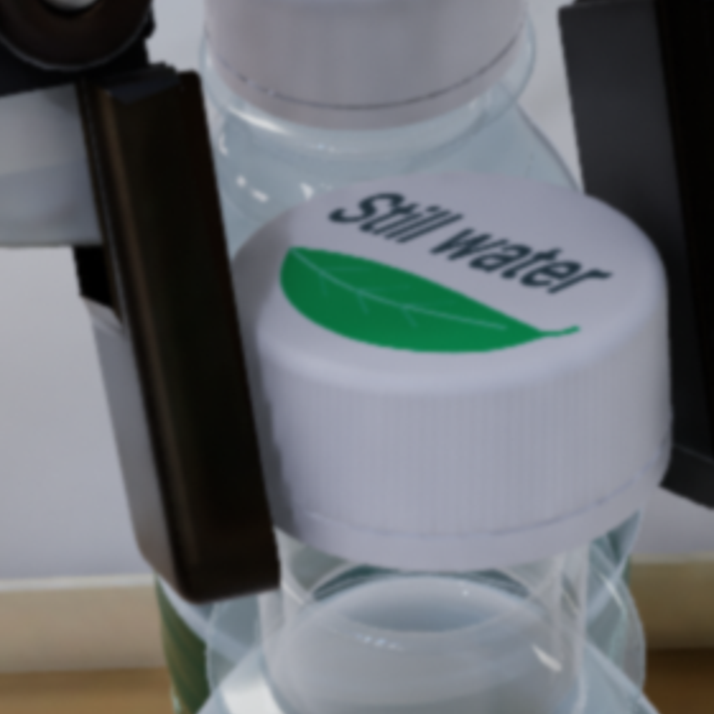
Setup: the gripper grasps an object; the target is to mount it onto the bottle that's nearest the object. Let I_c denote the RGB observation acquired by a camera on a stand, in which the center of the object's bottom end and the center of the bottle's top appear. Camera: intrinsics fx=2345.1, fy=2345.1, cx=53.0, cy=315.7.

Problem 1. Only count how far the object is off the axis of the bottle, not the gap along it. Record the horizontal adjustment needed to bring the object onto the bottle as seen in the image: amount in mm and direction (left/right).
2 mm left
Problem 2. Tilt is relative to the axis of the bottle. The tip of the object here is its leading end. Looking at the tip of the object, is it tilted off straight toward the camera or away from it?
Toward
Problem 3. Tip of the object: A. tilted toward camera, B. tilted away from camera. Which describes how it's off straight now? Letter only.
A
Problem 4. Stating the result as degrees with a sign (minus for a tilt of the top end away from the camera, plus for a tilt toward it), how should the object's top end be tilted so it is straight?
+14°
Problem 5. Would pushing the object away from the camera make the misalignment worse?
Yes
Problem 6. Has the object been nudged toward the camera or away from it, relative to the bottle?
Away from it
